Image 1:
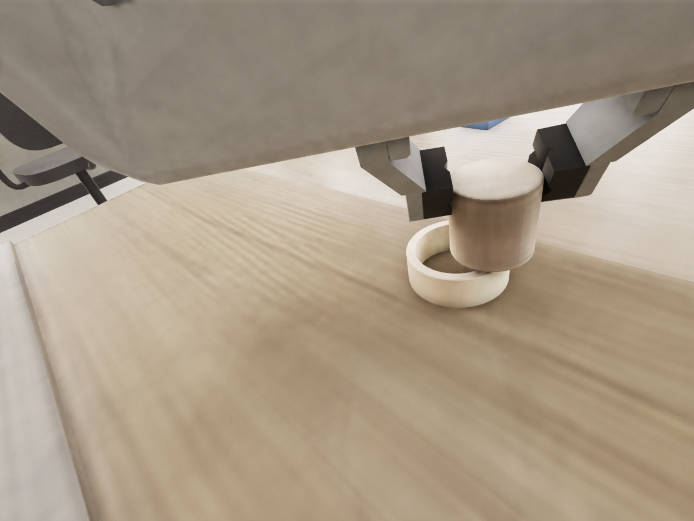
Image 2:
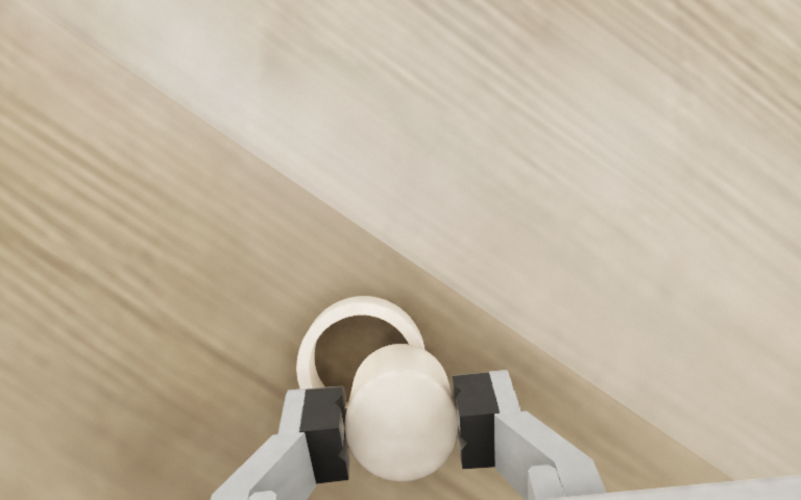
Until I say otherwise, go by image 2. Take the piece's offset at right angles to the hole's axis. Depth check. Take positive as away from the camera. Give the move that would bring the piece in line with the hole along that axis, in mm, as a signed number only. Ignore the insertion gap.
-5.1

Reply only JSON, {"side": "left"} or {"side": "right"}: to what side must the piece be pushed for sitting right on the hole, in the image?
{"side": "left"}
